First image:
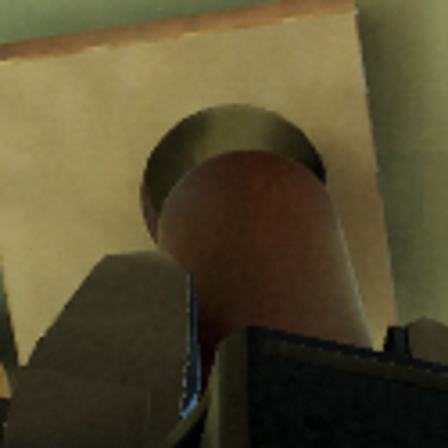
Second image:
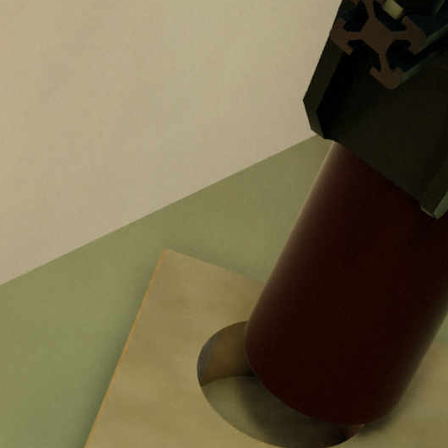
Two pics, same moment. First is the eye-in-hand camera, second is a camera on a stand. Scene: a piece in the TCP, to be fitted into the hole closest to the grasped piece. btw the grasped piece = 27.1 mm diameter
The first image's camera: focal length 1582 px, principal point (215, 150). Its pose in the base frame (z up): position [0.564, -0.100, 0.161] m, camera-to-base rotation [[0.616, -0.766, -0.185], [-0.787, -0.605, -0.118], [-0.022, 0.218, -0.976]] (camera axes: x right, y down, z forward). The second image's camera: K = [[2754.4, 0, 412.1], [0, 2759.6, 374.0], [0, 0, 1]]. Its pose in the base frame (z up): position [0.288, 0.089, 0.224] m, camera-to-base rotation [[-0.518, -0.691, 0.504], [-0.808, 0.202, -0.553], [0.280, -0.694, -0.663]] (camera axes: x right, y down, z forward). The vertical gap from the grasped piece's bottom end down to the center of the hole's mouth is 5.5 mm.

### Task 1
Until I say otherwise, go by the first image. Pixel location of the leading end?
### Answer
(248, 234)
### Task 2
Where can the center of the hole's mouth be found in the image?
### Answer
(234, 196)
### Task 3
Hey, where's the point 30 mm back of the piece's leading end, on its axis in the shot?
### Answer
(257, 315)
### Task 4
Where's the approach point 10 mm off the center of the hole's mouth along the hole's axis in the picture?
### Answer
(234, 213)
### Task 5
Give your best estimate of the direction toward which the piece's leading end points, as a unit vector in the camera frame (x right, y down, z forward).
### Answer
[-0.02, -0.30, 0.95]
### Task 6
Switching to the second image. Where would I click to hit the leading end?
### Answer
(323, 363)
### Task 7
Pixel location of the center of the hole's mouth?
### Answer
(284, 383)
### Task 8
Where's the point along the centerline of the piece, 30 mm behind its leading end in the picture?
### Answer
(392, 226)
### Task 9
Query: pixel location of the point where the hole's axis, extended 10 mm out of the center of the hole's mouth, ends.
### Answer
(301, 338)
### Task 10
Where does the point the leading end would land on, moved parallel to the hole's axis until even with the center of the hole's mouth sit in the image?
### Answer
(314, 387)
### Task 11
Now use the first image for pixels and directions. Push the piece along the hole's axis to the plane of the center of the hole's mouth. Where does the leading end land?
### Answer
(248, 225)
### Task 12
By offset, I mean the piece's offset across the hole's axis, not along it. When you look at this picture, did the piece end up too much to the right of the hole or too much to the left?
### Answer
right
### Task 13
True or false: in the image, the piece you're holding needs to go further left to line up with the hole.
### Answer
True
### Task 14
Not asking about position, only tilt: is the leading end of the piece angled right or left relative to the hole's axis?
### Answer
left
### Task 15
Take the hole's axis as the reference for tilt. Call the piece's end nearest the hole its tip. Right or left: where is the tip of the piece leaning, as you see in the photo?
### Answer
left
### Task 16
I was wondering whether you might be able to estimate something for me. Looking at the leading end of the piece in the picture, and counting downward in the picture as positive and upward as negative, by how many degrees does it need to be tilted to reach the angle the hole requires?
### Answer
+5°
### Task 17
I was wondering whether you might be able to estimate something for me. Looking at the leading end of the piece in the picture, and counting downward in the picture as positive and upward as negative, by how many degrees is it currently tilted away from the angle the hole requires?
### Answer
-5°
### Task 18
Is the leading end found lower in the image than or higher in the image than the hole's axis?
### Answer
lower
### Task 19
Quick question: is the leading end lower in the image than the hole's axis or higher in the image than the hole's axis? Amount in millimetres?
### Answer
lower, 4.4 mm
